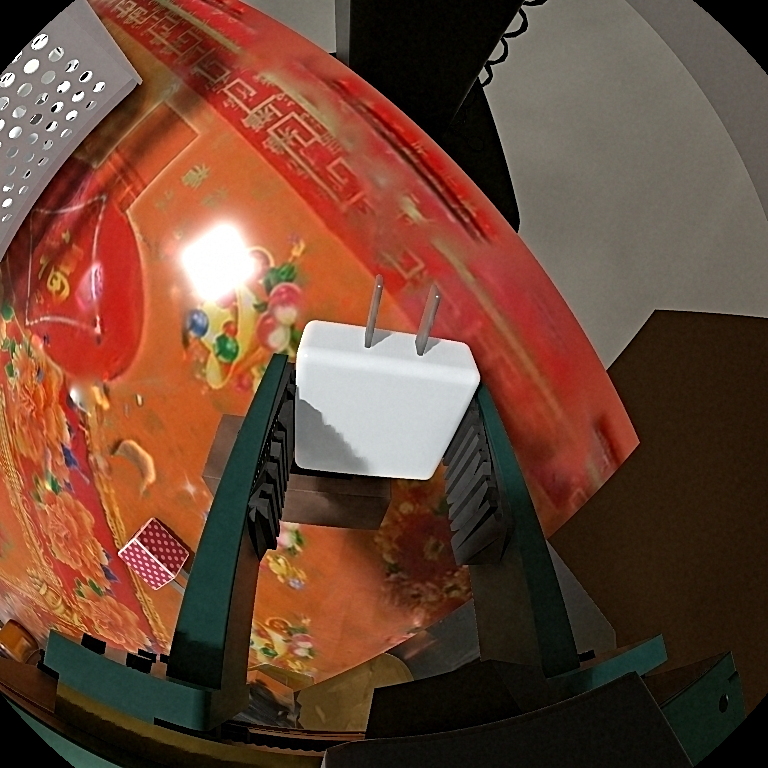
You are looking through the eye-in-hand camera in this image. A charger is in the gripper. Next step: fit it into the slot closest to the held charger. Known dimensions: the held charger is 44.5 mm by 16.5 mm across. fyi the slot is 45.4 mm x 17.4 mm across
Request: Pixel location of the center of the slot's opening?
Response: (294, 452)
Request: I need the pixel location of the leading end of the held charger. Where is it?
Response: (364, 458)
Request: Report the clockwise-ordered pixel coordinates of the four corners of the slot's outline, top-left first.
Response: (240, 425), (358, 439), (356, 480), (228, 464)
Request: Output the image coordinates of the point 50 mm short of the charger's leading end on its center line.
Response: (397, 328)
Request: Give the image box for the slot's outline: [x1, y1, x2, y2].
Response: [228, 425, 358, 480]
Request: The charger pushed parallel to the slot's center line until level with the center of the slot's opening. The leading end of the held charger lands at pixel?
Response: (361, 470)
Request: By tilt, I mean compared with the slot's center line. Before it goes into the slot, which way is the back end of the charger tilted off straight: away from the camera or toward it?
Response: The back end is tilted 5° away from the camera.
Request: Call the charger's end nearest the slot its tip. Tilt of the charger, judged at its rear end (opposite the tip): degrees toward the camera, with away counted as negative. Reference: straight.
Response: -5°
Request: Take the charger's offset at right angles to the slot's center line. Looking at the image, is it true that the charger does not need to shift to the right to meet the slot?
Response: Yes
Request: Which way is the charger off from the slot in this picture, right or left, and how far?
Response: Right, 24.1 mm
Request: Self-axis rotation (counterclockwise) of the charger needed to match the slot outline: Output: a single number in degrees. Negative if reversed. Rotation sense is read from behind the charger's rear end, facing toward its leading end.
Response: -1
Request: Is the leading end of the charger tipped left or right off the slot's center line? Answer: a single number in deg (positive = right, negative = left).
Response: -2
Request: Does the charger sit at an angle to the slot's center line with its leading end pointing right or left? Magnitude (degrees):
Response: left, 2°
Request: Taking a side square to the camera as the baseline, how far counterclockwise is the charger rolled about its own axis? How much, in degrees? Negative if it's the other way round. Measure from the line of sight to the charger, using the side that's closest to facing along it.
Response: +11
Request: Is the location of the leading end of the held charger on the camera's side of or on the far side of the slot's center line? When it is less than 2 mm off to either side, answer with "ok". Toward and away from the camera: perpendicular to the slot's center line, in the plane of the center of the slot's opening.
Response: camera's side
